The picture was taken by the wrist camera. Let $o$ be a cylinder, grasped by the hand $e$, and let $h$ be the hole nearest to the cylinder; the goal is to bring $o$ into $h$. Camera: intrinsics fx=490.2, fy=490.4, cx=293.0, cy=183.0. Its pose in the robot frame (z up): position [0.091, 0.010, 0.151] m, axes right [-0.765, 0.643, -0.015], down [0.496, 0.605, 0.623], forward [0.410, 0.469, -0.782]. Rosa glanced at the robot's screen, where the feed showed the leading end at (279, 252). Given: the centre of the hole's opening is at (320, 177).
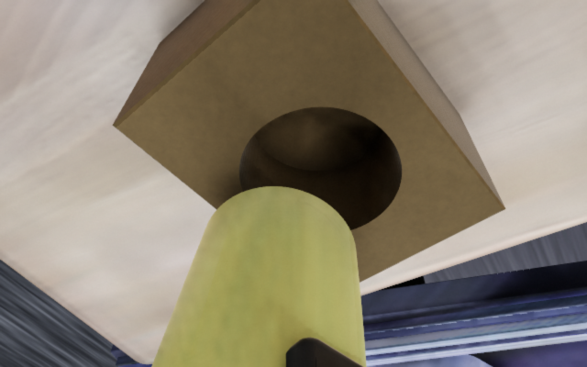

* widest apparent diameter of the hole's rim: 162 px
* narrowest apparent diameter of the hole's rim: 127 px
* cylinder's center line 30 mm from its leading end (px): (268, 344)
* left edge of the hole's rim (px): (239, 177)
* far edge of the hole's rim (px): (318, 236)
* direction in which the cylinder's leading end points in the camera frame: [0.05, -0.48, 0.88]
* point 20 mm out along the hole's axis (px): (322, 231)
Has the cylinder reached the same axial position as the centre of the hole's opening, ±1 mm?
no
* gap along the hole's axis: 15.0 mm
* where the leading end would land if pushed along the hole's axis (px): (281, 212)
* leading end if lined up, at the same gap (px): (322, 217)
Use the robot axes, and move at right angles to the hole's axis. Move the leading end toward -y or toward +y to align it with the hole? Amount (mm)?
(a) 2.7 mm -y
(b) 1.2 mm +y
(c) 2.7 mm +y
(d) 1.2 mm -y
a
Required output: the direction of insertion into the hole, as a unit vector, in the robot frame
[0.00, 0.00, -1.00]
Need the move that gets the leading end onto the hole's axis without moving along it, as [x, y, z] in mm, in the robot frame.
[-15.6, -2.7, 0.0]
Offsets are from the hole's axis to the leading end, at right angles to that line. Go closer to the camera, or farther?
Closer.
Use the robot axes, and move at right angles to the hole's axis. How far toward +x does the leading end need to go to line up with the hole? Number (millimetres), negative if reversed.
-15.6
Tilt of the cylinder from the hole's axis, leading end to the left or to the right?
right
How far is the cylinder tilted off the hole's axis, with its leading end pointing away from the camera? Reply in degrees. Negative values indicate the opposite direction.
+10
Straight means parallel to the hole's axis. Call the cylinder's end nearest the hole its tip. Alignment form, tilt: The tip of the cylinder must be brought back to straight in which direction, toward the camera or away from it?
The tip must be brought back 10° toward the camera.
